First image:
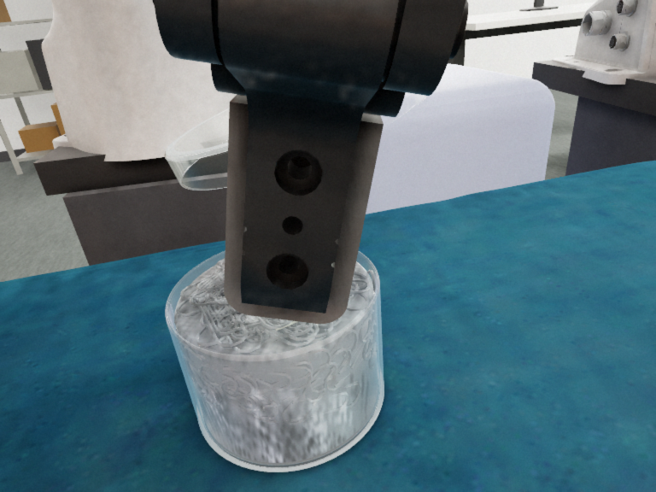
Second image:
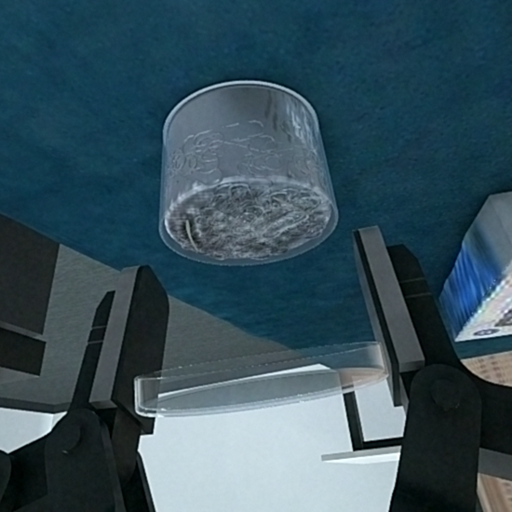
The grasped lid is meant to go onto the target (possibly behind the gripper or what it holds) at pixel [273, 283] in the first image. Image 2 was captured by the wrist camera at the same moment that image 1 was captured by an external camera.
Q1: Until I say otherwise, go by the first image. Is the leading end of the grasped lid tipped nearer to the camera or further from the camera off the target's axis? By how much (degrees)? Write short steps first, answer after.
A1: If it were straight, the grasped lid would be seen about 77° from end-on
It's seen about 79° from end-on
Its tail end leans 79 - 77 = 2° further from the camera, so its leading end points nearer to the camera
Answer: 2 degrees nearer
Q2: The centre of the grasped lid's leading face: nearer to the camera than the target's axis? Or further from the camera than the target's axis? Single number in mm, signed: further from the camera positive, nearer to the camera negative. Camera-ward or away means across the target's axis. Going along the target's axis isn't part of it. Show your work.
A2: The first image: leading end at [303, 126], target at [273, 283]
The second image: leading end at [258, 358], target at [249, 230]
Let g be the gap along the axis, d the offset away from the first image's camera, and s the offset to the right in the first image
s ≈ 12.7 mm
In the first image it looks 33.2 mm out along the axis: 0.85 g + 0.52 d - 0.03 s = 33.2
In the second image it looks -0.4 mm across the axis (right is positive): -0.94 d - 0.33 s = -0.4
Solving: g = 42.0 mm, d = -4.0 mm
Answer: -4.0
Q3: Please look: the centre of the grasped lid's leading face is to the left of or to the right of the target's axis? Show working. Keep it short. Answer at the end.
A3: Leading end at [303, 126], target at [273, 283]
Gap along the axis ≈ 42.0 mm
Pushed straight on, it lands at [321, 284]
Its miss has a component of 47.1 px to the right
Scale that way ≈ 3.71 px/mm
Offset = 47.1 / 3.71 = 12.7 mm
Answer: Right
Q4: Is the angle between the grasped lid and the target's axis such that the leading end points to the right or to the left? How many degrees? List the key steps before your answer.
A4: Leading end at [303, 126]
10 mm back along its center line: [286, 82]
If it were straight, that would be at [298, 79]
The difference has a component of 12.3 px to the left
At about 4.68 px/mm, that's 12.3 / 4.68 = 2.6 mm
Its tail end leans asin(2.6 / 10) = 15° that way, so its leading end points to the right
Answer: 15 degrees right
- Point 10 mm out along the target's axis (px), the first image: [267, 251]
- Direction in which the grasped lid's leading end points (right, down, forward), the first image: [0.35, 0.83, 0.44]
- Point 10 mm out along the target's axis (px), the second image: [251, 259]
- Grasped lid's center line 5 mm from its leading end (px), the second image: [261, 381]
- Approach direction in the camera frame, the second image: [-0.07, -0.80, 0.60]
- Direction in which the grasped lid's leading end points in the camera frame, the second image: [-0.13, -0.92, 0.37]
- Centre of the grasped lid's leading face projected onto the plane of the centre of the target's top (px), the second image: [246, 209]
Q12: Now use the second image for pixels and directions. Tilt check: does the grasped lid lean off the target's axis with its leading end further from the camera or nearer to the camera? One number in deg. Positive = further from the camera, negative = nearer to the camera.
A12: -15
